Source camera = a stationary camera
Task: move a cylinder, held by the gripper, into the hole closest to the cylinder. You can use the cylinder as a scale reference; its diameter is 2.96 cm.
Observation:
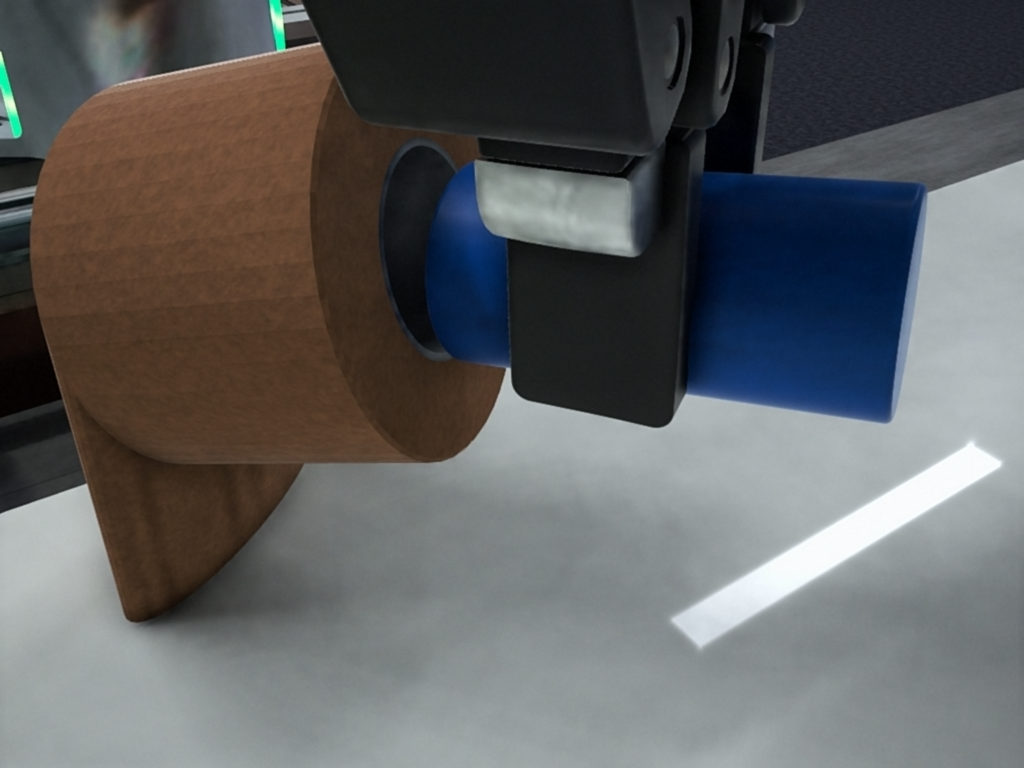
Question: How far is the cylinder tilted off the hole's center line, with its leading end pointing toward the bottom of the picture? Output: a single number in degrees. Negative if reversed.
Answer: -10

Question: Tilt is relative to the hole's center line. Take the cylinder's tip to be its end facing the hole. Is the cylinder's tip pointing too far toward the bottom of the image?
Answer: No

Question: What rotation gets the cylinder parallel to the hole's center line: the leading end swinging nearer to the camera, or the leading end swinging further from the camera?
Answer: nearer

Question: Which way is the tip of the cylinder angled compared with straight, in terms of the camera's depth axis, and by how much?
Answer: Away from the camera, 3°

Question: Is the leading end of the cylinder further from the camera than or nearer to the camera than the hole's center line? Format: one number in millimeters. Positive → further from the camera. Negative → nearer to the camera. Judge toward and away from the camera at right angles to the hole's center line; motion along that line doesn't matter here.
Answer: 1.2

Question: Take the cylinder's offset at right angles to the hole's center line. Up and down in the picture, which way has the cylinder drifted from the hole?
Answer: Down

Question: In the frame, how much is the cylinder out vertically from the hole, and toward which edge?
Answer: 2.2 mm, toward the bottom edge
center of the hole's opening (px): [435, 250]
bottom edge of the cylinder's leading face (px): [468, 360]
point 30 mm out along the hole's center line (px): [630, 231]
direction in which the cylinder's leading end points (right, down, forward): [-0.90, -0.14, 0.41]
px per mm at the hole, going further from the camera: 3.0
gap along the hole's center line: 5.4 mm
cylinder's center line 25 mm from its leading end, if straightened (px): [637, 246]
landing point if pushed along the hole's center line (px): [440, 265]
